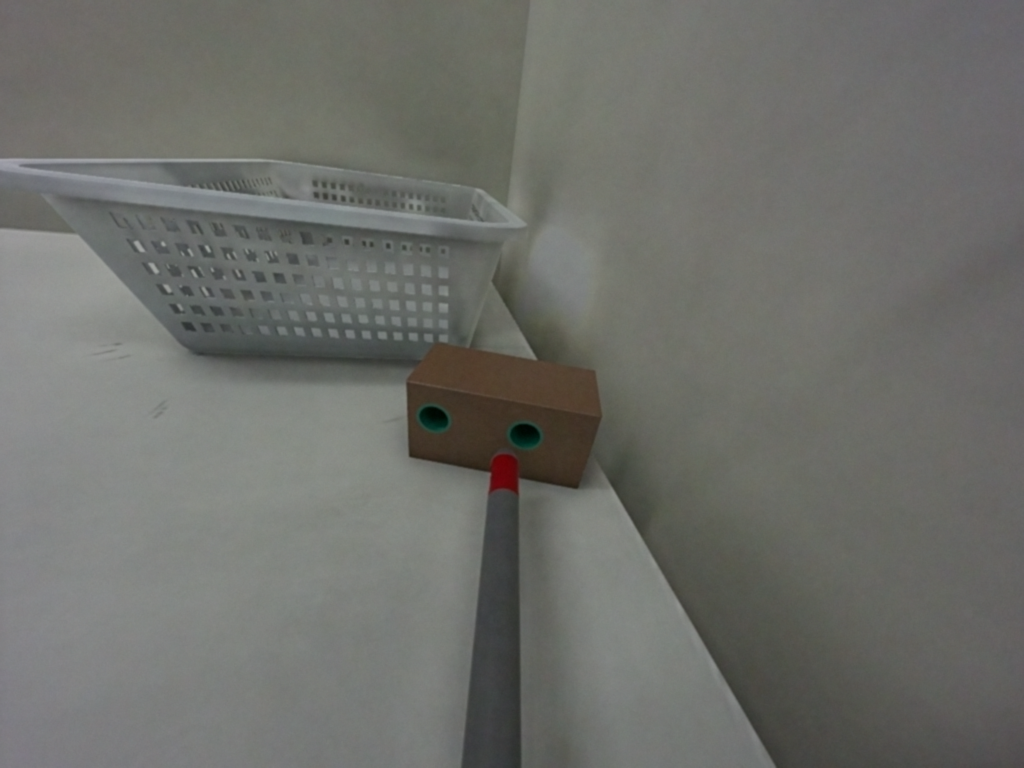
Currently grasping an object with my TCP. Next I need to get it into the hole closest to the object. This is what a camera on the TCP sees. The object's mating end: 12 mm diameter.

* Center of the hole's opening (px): (524, 435)
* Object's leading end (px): (505, 454)
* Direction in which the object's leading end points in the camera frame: [0.01, -0.46, 0.89]
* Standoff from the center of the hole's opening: 14.3 mm
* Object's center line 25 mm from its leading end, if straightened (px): (495, 499)
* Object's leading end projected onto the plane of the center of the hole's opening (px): (509, 433)

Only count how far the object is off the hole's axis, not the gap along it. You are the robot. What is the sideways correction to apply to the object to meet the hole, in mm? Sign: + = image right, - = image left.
+7.2 mm

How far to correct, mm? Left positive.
-7.2 mm

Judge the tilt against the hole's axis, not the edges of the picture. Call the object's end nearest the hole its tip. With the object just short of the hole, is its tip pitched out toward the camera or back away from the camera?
Back away from the camera

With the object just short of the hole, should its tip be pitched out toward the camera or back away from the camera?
Out toward the camera

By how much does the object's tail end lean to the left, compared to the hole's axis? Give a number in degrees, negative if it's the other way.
-6

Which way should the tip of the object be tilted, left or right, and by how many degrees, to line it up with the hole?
Right, 6 degrees
